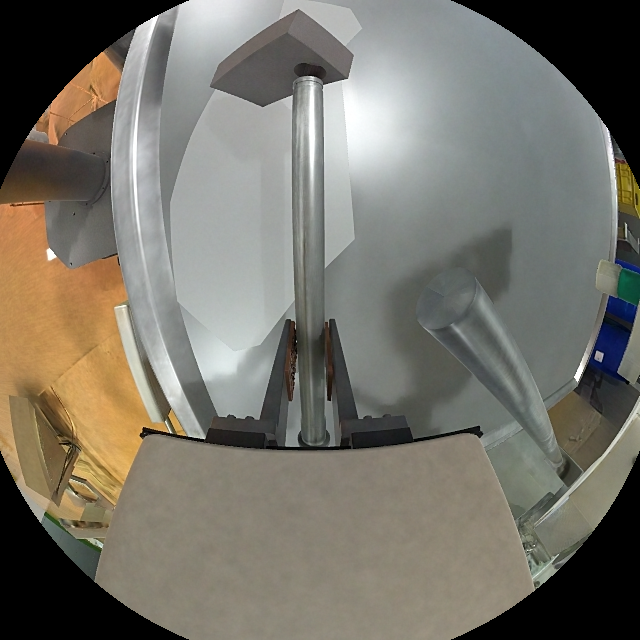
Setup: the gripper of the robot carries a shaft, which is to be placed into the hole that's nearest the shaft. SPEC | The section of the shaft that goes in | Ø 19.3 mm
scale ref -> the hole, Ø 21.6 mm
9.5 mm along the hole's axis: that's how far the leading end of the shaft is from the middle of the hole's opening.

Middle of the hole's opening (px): [310, 71]
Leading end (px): [308, 82]
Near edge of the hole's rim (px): [312, 63]
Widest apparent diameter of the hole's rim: 33 px
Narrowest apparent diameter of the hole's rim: 17 px
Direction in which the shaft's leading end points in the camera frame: [-0.01, -0.93, -0.36]
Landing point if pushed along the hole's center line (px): [310, 73]
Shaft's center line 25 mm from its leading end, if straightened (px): [300, 111]
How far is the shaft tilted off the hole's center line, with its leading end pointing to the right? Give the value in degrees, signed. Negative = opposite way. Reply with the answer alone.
-11
